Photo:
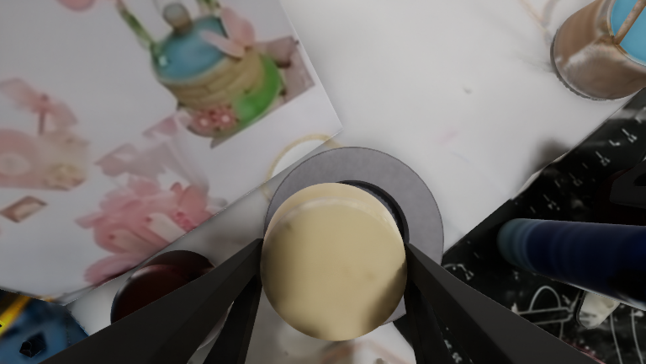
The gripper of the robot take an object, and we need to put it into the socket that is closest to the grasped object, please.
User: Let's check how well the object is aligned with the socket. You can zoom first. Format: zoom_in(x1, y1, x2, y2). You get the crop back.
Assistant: zoom_in(180, 54, 490, 364)
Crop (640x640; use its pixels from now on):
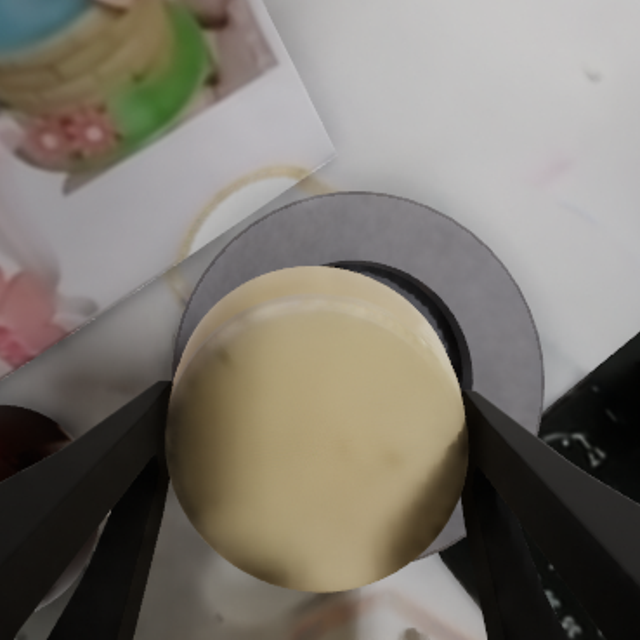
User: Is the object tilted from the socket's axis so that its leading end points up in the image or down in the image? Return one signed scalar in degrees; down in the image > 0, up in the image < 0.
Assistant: -9
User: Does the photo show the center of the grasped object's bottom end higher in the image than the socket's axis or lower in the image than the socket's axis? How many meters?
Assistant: lower, 0.0042 m
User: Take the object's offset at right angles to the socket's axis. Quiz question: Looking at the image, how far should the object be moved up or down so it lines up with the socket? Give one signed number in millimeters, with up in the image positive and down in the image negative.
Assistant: +4.2 mm
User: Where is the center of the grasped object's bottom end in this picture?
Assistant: (314, 404)
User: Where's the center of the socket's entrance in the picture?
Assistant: (356, 373)
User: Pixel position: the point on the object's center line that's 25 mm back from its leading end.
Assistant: (313, 445)
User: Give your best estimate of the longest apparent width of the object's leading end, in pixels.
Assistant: 283 px
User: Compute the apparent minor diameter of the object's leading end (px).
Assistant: 271 px
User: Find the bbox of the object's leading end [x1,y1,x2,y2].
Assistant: [175, 265, 456, 540]
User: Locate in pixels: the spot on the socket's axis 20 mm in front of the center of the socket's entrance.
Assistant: (361, 380)
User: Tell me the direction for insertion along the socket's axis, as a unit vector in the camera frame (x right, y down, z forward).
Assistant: [0.04, 0.11, 0.99]
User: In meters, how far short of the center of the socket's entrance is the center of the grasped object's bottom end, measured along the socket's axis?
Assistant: Unclear when looking along the axis: roughly 0.0190 to 0.0370 m. A side view would help.
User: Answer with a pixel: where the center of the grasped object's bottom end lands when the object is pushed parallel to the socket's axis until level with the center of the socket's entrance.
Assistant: (314, 388)
